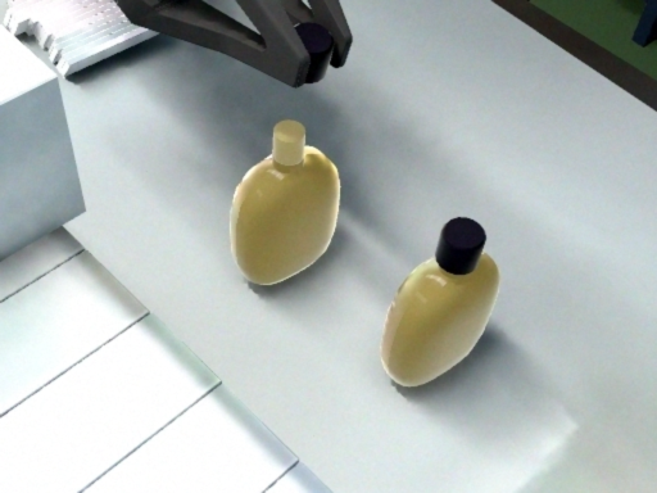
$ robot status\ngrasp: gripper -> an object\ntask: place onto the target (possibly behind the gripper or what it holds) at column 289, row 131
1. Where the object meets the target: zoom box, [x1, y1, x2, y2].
[210, 0, 410, 200]
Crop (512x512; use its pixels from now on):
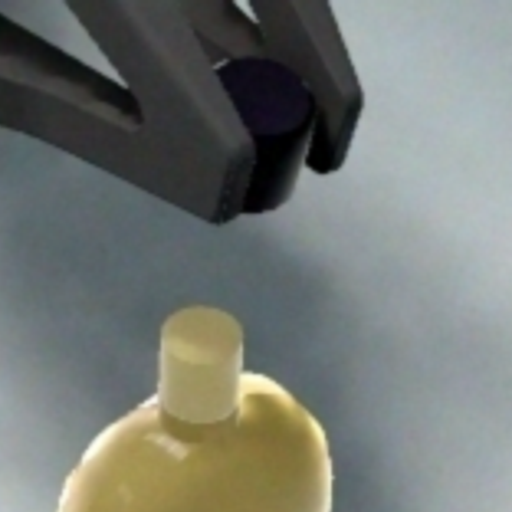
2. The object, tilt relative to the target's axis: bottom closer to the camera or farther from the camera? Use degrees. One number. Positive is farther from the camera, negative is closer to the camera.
7
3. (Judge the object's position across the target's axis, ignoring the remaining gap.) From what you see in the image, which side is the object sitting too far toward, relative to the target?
The right
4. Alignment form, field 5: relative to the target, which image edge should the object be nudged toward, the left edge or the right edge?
Left edge
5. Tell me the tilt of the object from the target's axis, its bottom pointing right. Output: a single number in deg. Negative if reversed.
-6
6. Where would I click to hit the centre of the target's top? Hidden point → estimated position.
(202, 335)
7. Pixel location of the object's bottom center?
(241, 171)
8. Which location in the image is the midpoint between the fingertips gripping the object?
(294, 166)
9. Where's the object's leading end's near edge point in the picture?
(237, 216)
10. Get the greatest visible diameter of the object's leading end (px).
118
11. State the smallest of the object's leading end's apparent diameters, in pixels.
86
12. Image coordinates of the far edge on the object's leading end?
(244, 128)
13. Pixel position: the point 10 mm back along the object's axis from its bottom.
(253, 118)
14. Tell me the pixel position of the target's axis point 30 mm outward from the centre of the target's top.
(210, 168)
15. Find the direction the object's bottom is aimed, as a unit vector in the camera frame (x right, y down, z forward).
[-0.18, 0.51, 0.84]
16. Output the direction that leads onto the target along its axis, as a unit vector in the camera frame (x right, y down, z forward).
[-0.07, 0.62, 0.78]
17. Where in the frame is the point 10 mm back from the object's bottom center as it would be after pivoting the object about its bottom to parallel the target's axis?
(245, 110)
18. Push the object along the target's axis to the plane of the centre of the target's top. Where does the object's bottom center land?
(230, 339)
